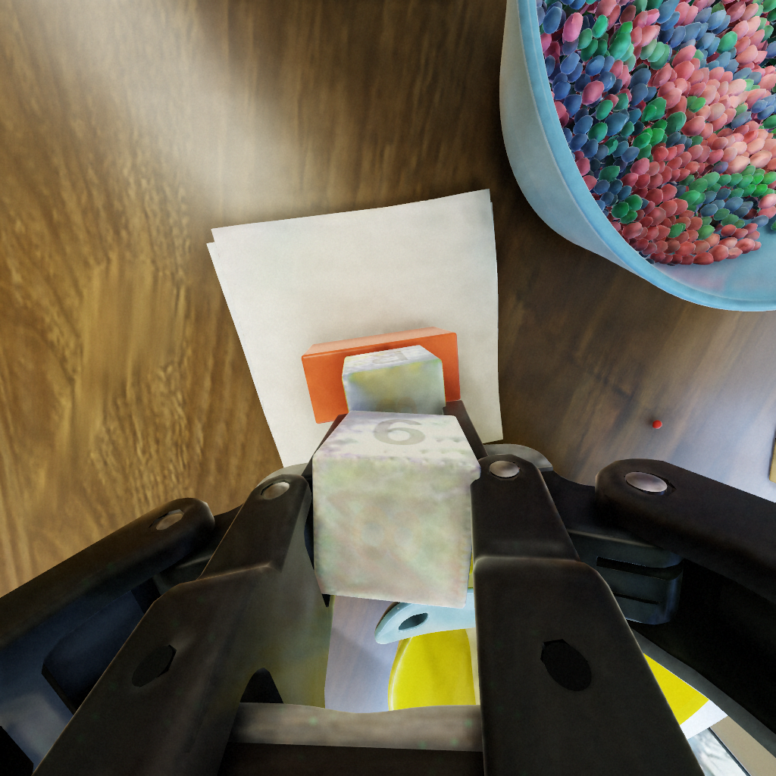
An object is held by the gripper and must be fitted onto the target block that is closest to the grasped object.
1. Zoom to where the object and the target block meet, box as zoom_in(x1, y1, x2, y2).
zoom_in(240, 260, 590, 610)
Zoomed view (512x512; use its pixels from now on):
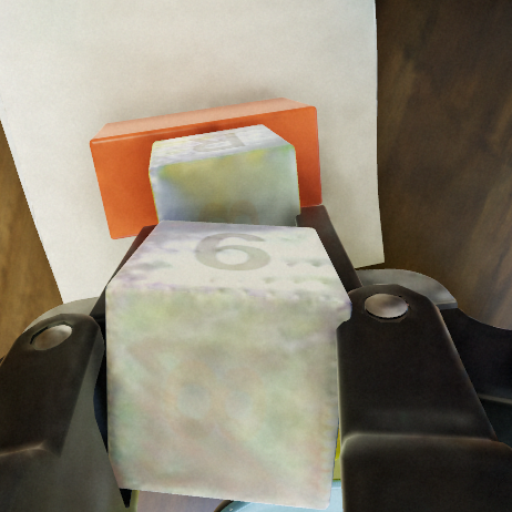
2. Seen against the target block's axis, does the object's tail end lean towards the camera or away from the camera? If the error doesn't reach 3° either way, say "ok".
Towards
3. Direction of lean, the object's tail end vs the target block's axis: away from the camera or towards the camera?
Towards
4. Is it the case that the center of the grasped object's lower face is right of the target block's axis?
No
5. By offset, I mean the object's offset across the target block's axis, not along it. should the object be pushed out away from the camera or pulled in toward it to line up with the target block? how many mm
pulled in toward the camera, 10.5 mm
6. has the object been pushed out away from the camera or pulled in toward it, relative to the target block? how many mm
pushed out away from the camera, 10.5 mm
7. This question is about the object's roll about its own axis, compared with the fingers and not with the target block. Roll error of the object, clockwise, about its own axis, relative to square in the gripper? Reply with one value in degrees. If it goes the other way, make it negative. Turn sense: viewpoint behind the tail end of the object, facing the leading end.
11
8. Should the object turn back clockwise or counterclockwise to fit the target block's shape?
counterclockwise
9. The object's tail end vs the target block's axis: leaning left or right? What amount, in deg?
Left, 10°
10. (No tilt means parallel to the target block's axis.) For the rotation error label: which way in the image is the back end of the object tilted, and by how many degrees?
Left, 10°
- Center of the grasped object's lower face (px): (233,295)
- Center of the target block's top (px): (232,225)
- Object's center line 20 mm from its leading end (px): (226,355)
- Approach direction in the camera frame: [-0.12, -0.28, 0.95]
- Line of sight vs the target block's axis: 23°
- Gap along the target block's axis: 0.76 cm
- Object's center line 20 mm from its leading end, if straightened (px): (254,365)
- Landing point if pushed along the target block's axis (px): (227,276)
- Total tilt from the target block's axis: 13°
